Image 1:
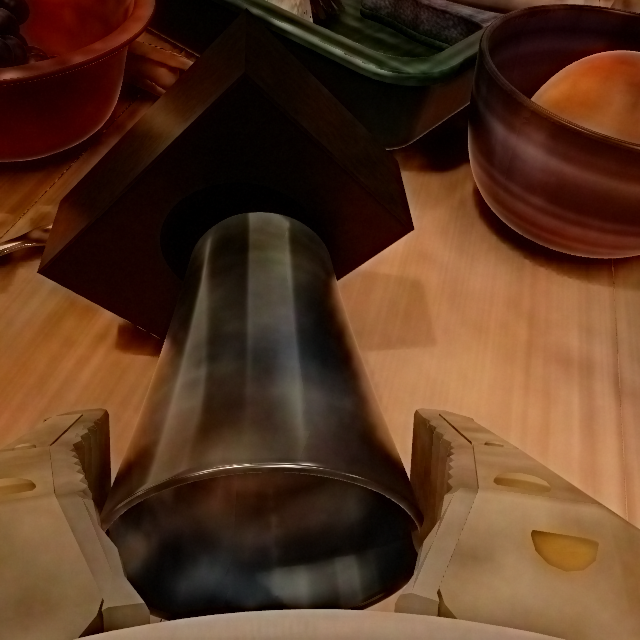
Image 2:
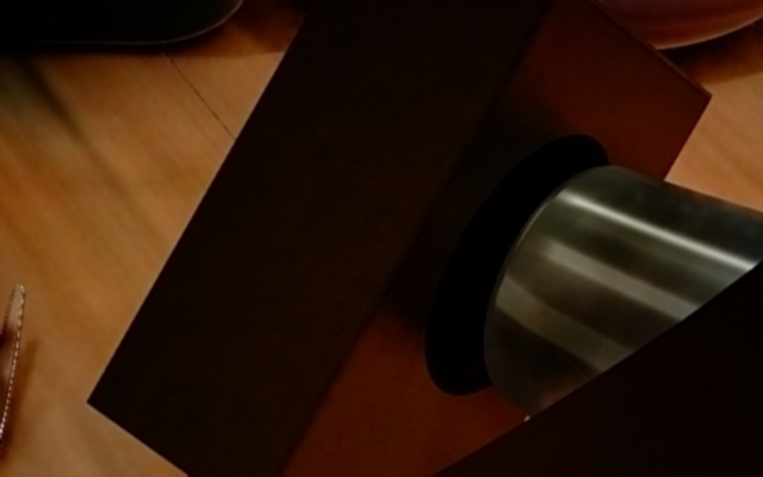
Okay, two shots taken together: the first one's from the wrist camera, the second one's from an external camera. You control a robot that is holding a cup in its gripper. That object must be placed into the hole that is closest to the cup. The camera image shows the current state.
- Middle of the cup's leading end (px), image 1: [261, 267]
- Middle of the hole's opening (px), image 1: [240, 247]
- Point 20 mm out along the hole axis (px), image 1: [239, 289]
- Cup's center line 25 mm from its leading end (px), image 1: [261, 316]
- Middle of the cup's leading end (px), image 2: [560, 282]
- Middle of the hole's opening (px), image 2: [521, 266]
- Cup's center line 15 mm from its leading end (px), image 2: [625, 313]
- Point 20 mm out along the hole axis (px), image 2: [607, 318]
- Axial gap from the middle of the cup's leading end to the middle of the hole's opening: 4 mm
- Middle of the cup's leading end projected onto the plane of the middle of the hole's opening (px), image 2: [542, 271]
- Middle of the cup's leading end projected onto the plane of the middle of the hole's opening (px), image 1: [261, 258]
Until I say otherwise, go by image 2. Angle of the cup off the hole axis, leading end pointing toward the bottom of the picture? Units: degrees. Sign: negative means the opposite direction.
+4
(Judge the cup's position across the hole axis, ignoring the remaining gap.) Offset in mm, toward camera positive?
-9 mm
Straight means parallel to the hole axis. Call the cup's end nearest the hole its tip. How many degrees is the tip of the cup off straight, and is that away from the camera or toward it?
5°, away from the camera
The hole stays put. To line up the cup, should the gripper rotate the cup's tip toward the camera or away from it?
Rotate the tip 5° toward the camera.
